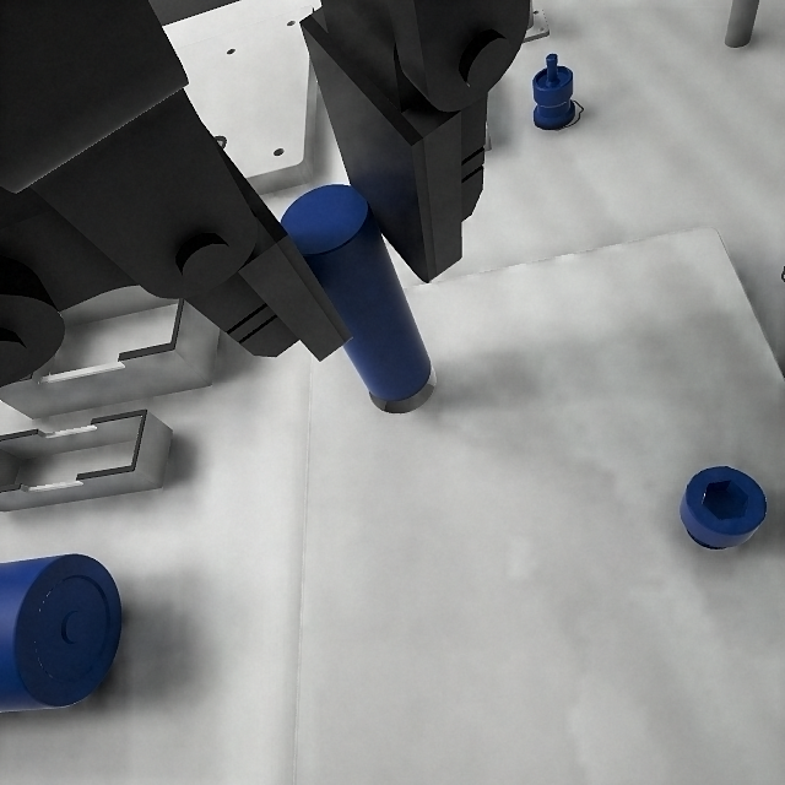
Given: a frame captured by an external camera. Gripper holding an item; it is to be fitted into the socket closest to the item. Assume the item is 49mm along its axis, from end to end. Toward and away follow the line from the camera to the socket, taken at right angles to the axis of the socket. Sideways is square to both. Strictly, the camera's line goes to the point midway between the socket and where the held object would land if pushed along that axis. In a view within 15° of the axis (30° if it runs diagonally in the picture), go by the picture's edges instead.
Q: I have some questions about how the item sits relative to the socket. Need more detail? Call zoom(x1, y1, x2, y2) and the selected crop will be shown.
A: zoom(210, 150, 560, 500)
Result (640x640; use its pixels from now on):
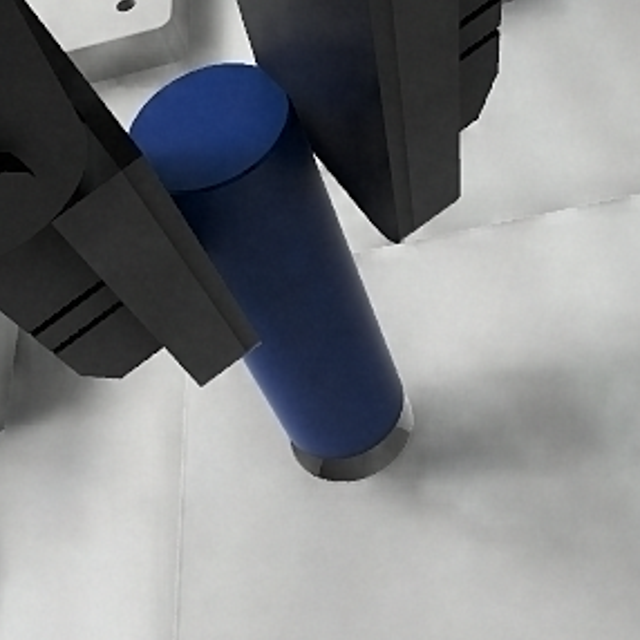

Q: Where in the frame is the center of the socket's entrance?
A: (350, 426)

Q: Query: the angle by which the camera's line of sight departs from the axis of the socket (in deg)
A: 34

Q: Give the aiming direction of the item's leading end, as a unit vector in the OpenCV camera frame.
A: [0.26, 0.49, 0.83]

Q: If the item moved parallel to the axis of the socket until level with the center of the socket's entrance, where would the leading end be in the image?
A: (361, 443)

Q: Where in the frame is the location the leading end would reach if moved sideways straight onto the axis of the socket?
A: (332, 389)

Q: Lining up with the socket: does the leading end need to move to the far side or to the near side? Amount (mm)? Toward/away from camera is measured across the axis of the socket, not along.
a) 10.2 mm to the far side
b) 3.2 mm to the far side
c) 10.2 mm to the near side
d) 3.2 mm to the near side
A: b

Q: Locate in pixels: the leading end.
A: (343, 406)

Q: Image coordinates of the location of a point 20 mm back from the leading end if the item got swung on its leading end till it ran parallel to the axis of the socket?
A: (297, 312)

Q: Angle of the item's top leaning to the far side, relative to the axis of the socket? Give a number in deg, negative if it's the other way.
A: -1
